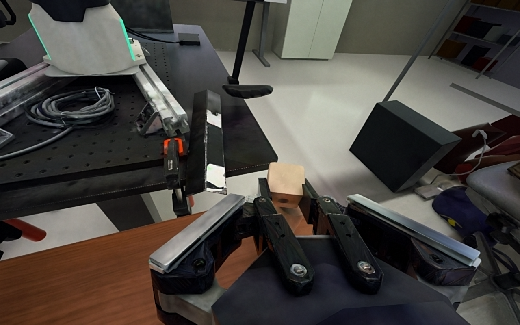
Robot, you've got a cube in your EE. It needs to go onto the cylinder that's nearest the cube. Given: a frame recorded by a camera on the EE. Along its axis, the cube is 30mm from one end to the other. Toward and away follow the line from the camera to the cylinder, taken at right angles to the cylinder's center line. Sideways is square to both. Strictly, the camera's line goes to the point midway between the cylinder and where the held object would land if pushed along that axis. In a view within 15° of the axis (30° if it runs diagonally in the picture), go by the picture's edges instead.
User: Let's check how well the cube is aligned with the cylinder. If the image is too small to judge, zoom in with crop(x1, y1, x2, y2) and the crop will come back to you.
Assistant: crop(210, 130, 320, 240)
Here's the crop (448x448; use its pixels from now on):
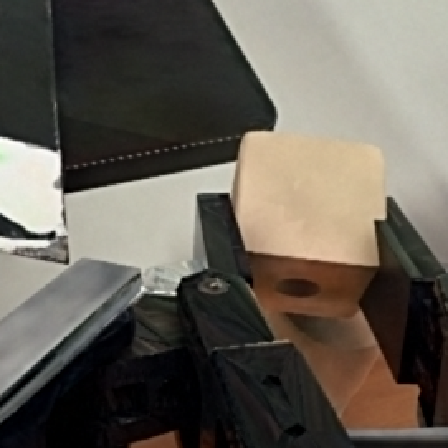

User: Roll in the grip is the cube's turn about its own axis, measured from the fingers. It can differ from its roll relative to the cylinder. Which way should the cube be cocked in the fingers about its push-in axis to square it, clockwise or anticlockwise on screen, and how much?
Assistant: anticlockwise, 8°

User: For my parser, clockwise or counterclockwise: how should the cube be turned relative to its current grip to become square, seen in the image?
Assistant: counterclockwise

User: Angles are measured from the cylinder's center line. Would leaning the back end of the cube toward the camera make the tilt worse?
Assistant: Yes
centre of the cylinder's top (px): (338, 293)
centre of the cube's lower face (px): (289, 255)
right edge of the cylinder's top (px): (399, 317)
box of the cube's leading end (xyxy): [219, 193, 354, 321]
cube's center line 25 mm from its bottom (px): (308, 206)
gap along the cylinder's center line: 0.0065 m
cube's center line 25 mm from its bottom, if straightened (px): (312, 183)
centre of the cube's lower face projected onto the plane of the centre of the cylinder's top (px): (284, 271)
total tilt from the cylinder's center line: 13°
